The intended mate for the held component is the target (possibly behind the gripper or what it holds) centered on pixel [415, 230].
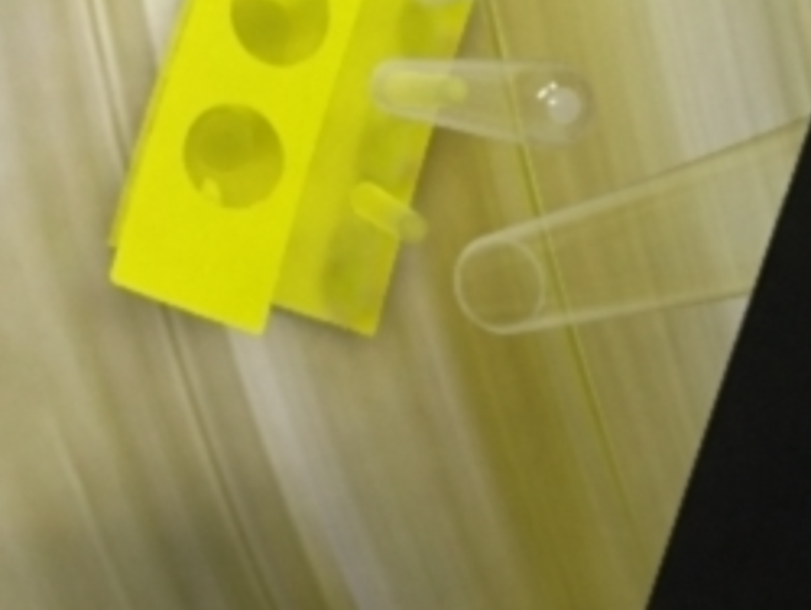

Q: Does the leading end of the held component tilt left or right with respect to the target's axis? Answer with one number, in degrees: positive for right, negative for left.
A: -5.5

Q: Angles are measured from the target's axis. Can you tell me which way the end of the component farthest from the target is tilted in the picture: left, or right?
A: Right

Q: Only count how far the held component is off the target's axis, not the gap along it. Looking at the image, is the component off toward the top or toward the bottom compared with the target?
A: It's off toward the top of the image.

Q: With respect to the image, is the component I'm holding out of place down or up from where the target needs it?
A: up

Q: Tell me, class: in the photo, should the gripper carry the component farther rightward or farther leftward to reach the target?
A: It should carry it farther rightward.

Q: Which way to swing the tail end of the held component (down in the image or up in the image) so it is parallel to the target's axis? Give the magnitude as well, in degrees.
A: 13.5 degrees down

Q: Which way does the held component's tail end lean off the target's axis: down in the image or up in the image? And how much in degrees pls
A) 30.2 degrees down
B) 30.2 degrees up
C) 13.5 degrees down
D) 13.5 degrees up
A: D

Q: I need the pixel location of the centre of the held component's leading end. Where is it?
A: (500, 284)

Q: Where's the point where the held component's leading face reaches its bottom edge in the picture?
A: (505, 334)

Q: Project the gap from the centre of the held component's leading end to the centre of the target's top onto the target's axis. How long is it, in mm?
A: Can't tell exactly when looking along the axis: about 79 to 107 mm. A look from the side would help.

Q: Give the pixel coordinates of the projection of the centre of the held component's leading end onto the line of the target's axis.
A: (528, 294)

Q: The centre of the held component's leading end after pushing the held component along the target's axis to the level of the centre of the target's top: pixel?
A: (396, 222)
